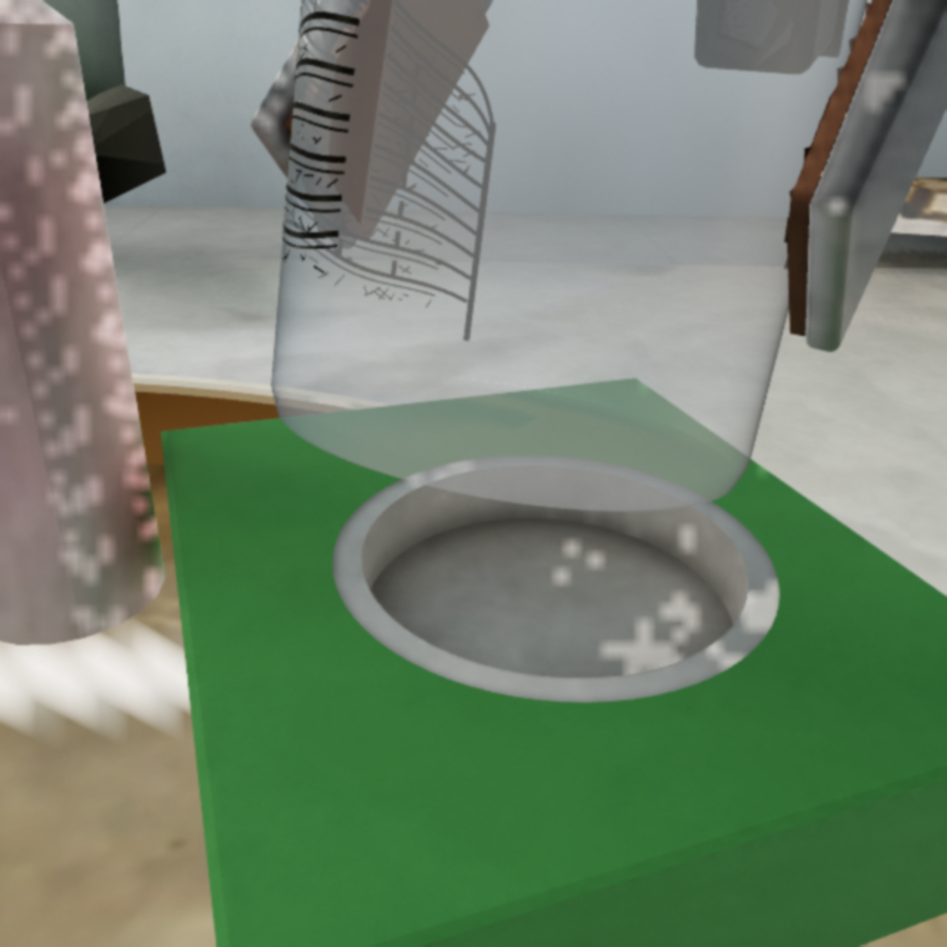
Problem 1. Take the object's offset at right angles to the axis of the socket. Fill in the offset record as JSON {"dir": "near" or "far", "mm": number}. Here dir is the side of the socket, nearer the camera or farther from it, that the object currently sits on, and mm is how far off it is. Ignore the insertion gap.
{"dir": "near", "mm": 18.8}
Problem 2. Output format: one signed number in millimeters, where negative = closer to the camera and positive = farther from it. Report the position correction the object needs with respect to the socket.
18.8
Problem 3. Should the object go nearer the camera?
No
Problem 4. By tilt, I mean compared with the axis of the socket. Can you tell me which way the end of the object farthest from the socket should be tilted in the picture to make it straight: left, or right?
Left
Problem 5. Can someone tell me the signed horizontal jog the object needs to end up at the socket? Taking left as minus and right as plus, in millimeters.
+8.5 mm
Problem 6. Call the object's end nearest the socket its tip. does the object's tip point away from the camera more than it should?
no
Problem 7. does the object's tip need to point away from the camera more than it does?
yes
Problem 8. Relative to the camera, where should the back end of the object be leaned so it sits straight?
Toward the camera
